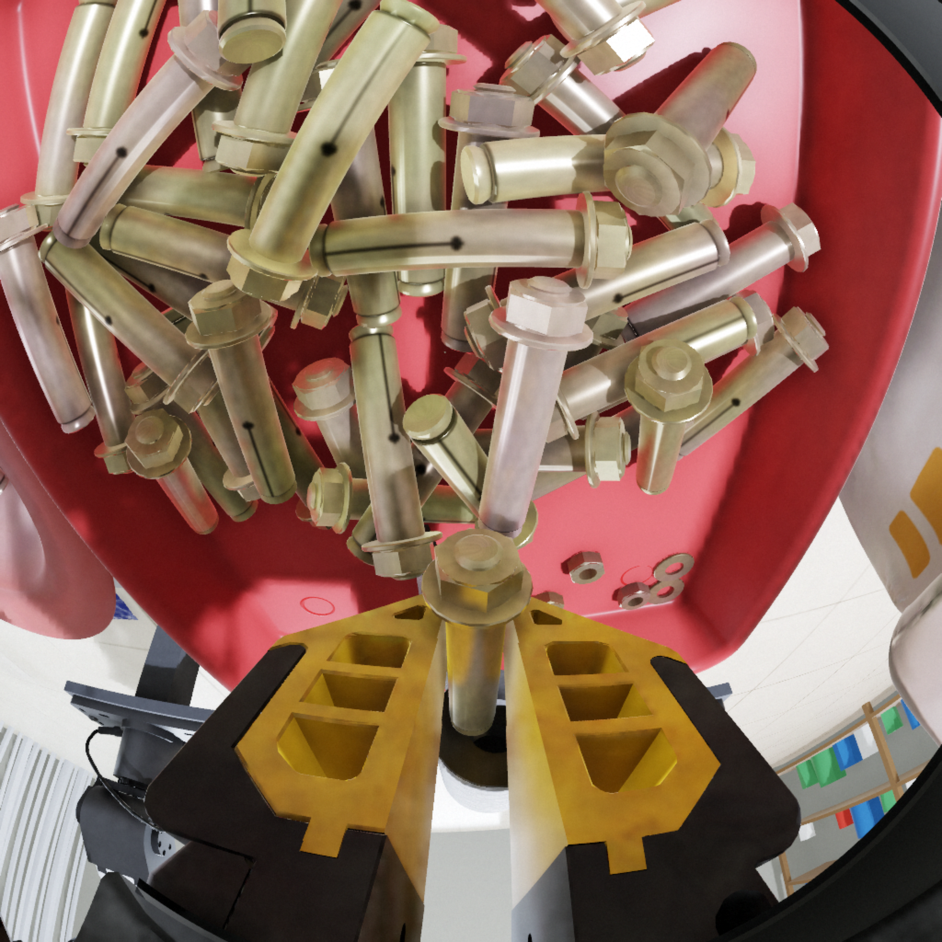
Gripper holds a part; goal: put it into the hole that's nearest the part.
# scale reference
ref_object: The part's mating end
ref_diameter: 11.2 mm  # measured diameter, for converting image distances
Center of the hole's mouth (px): (496, 725)
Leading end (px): (472, 718)
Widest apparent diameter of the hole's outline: 60 px
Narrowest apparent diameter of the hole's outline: 54 px
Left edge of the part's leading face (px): (450, 716)
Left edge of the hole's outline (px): (466, 723)
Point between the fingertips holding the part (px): (475, 611)
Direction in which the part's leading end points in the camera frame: [-0.01, 0.84, 0.55]
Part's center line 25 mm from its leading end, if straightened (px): (472, 680)
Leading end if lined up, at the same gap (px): (496, 724)
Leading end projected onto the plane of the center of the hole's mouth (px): (472, 719)
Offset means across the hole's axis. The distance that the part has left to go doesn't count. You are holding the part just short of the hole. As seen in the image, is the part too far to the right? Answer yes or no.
No
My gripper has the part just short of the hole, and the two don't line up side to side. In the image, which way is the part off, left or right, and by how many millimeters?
Left, 6 mm
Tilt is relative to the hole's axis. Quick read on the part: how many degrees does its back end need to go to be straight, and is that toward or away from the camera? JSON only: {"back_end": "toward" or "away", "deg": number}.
{"back_end": "toward", "deg": 8}
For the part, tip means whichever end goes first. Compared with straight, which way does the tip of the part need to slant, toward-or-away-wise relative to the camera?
Away from the camera
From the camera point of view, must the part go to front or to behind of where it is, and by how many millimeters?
To front, 1 mm
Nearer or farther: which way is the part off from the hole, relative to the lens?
Farther
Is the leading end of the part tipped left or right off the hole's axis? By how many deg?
0°
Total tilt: 8°
